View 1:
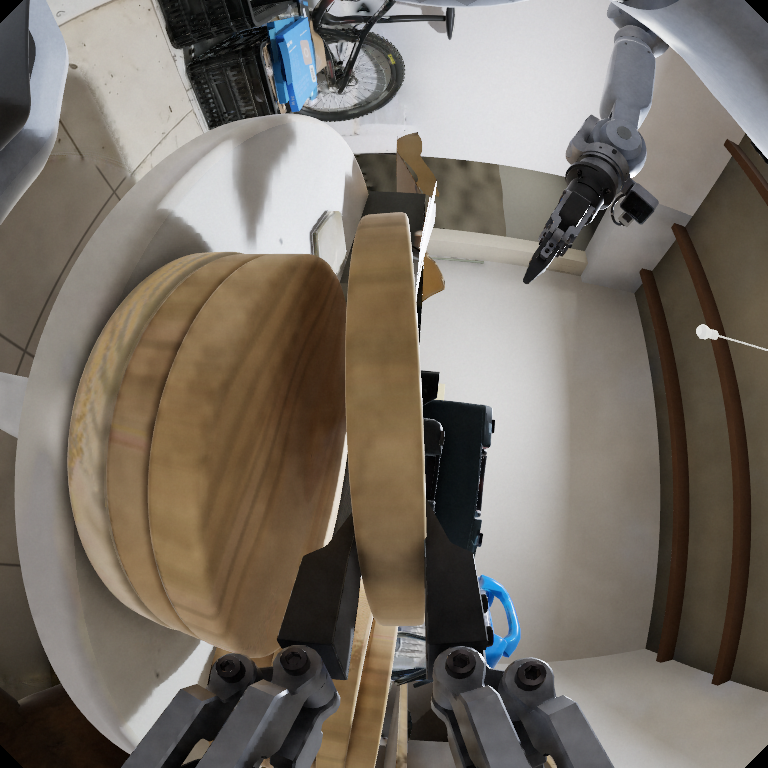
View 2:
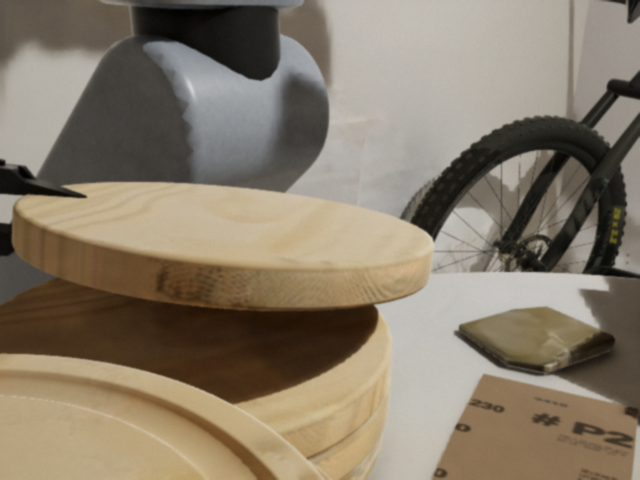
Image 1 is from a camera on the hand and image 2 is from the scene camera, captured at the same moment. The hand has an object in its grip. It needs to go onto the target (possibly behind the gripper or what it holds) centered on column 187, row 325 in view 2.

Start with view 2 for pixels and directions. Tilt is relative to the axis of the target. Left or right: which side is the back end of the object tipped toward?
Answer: Right
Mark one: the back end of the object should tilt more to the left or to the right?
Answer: left
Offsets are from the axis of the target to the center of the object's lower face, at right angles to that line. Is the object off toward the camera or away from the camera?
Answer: away from the camera
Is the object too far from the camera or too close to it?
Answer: Too far from the camera, by 16.9 mm.
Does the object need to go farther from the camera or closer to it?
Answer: Closer to the camera, by 16.9 mm.
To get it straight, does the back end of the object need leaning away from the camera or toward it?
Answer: Toward the camera
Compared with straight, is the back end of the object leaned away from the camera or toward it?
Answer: Away from the camera
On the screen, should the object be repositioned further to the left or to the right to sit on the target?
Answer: It should be repositioned further to the left.
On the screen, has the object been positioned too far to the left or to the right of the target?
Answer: It has been positioned too far to the right.
